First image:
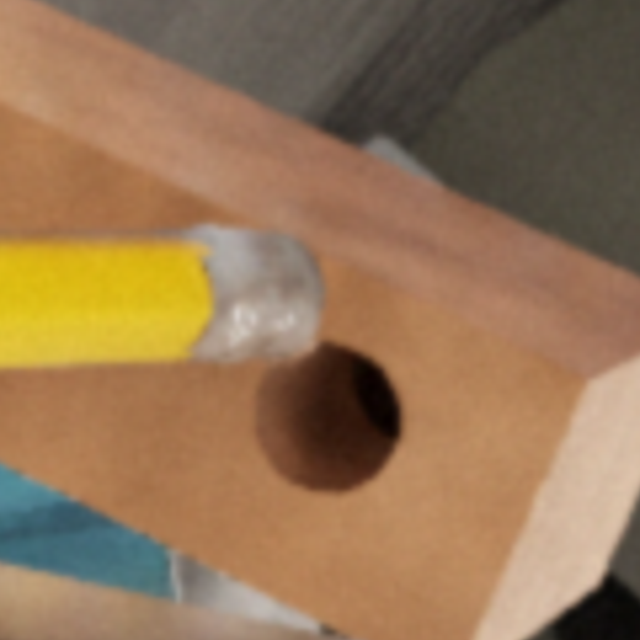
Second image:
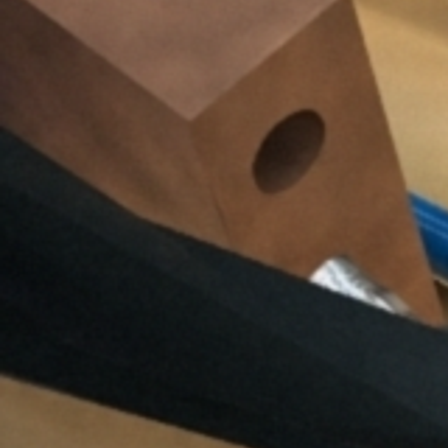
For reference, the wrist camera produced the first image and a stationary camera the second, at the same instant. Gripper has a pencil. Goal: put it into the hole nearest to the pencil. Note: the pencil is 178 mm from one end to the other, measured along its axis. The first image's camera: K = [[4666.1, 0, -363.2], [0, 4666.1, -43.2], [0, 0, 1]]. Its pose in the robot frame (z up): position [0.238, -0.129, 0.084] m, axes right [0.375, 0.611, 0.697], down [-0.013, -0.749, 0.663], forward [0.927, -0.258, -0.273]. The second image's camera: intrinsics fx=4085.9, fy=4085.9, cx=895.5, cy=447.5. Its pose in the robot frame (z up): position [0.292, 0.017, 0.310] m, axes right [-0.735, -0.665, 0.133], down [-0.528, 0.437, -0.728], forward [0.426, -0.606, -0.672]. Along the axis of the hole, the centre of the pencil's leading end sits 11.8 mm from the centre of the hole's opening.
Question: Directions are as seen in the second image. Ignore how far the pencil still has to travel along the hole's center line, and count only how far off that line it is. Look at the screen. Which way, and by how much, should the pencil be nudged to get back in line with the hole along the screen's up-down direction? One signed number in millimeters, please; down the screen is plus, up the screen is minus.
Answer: -8.5 mm

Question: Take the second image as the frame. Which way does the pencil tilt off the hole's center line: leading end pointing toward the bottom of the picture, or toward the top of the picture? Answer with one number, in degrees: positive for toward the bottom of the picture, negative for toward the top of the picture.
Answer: -3.2

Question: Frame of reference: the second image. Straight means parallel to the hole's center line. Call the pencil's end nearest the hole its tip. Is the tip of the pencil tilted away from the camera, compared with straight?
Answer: No

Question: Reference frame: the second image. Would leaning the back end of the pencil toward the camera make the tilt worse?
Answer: No

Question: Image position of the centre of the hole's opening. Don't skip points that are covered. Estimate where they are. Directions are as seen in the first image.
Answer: (327, 416)

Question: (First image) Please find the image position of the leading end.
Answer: (266, 294)

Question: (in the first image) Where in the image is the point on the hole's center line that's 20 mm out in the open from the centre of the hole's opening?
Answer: (245, 452)

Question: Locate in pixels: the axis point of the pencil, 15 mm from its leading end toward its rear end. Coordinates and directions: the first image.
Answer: (151, 297)

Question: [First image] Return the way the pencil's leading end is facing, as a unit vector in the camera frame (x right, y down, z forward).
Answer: [0.55, 0.05, 0.83]

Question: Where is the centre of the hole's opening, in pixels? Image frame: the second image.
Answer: (288, 152)

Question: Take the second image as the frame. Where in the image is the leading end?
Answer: (322, 286)

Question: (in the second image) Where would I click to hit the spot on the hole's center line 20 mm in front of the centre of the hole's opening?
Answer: (428, 255)

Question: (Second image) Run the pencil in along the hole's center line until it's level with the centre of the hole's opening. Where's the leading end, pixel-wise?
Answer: (241, 224)

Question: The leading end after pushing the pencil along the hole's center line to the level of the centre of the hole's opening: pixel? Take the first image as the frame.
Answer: (313, 279)

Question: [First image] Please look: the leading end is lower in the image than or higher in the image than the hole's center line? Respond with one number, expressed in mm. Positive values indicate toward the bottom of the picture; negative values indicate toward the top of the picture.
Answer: -8.5
